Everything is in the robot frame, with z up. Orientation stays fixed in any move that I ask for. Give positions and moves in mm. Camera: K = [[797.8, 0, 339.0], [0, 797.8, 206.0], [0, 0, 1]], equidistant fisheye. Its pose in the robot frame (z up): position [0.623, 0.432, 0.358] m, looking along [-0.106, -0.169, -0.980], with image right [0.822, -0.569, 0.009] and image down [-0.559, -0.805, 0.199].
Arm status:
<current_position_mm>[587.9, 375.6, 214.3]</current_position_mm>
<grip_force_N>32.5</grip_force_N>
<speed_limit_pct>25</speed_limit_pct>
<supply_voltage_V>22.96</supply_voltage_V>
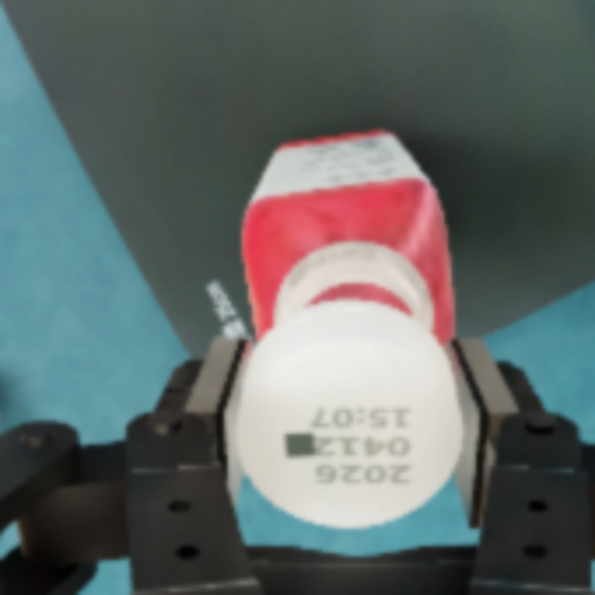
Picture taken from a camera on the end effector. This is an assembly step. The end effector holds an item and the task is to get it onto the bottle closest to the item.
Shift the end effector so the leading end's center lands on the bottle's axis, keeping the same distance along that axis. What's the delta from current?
[0.4, -3.8, 0.0]
